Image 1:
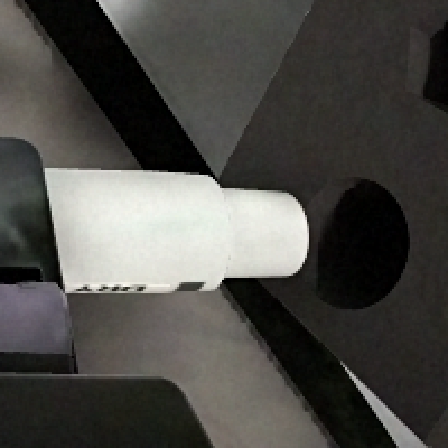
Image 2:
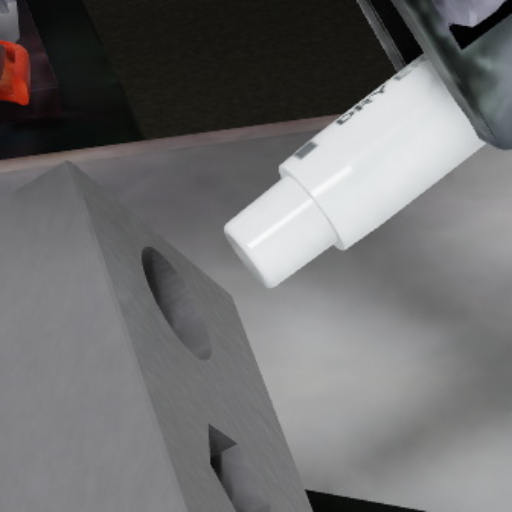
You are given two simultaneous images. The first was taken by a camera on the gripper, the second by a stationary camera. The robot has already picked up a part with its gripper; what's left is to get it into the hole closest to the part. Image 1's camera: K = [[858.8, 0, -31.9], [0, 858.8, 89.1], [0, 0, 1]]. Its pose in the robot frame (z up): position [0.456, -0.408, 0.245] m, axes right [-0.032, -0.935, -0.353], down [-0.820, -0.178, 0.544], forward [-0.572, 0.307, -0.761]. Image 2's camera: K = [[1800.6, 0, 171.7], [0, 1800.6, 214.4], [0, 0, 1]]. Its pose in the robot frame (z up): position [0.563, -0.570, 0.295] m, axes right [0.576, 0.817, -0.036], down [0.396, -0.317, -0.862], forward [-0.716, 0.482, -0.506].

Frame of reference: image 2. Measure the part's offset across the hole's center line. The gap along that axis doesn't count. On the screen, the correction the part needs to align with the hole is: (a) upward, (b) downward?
(b) downward
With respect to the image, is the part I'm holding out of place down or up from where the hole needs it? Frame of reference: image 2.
up
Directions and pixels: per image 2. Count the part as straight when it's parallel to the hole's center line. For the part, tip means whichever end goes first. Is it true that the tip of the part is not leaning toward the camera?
No
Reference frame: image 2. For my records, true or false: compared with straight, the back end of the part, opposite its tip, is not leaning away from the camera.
False
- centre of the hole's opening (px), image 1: (348, 242)
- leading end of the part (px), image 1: (289, 233)
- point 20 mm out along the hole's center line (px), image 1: (261, 222)
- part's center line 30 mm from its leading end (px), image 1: (107, 231)
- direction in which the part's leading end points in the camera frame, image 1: [0.99, 0.04, 0.16]
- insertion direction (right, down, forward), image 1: [0.87, 0.24, 0.43]
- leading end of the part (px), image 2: (245, 259)
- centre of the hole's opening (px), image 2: (176, 303)
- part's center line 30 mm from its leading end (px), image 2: (385, 151)
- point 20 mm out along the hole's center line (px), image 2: (278, 246)
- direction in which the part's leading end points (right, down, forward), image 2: [-0.79, 0.60, -0.09]
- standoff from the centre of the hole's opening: 14 mm
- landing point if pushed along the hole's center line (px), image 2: (174, 298)
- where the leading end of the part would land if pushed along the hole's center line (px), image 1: (349, 247)
